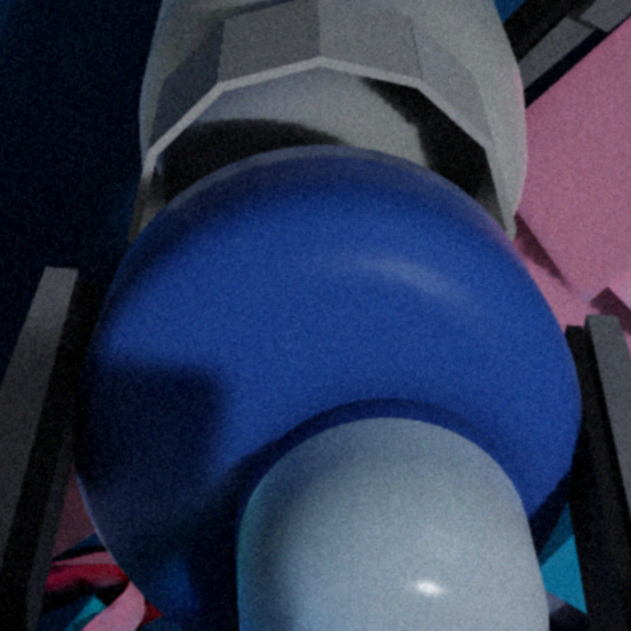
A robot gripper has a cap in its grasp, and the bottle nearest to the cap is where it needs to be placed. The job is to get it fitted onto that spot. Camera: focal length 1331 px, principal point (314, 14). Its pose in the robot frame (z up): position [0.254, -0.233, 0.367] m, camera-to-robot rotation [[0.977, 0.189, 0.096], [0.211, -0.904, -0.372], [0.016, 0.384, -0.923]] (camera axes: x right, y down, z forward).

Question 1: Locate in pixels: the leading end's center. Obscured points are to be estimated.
(321, 359)

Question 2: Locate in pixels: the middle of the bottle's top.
(322, 234)

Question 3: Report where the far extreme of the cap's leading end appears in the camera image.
(330, 561)

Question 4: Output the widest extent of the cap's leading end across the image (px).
449

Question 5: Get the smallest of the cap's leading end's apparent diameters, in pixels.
414

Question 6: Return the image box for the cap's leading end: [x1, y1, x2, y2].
[96, 145, 542, 561]

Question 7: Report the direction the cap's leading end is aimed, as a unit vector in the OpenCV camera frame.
[-0.04, -0.20, 0.98]

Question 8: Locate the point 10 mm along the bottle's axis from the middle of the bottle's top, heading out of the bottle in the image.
(324, 275)

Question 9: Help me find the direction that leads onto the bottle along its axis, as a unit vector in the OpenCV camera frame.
[-0.02, -0.38, 0.92]

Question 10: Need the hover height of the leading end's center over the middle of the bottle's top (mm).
13.0

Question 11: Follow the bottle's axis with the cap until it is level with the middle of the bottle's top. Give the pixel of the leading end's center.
(319, 302)

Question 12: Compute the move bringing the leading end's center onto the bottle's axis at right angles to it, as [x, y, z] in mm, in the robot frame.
[-2.0, 11.1, 0.0]

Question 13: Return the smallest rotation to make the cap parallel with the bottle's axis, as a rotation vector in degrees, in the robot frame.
[11, 1, 0]

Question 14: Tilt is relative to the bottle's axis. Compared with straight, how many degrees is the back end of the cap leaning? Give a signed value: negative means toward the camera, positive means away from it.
-11°

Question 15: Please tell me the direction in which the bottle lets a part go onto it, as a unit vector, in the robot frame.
[0.00, 0.00, -1.00]

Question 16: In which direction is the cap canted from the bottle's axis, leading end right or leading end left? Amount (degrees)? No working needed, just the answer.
2 degrees left

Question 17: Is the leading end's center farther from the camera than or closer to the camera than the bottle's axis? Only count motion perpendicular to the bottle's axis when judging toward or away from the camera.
Farther

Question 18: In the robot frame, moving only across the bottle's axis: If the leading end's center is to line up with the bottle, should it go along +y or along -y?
+y

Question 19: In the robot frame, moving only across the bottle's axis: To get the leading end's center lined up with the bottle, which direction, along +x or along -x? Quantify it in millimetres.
2.0 mm -x
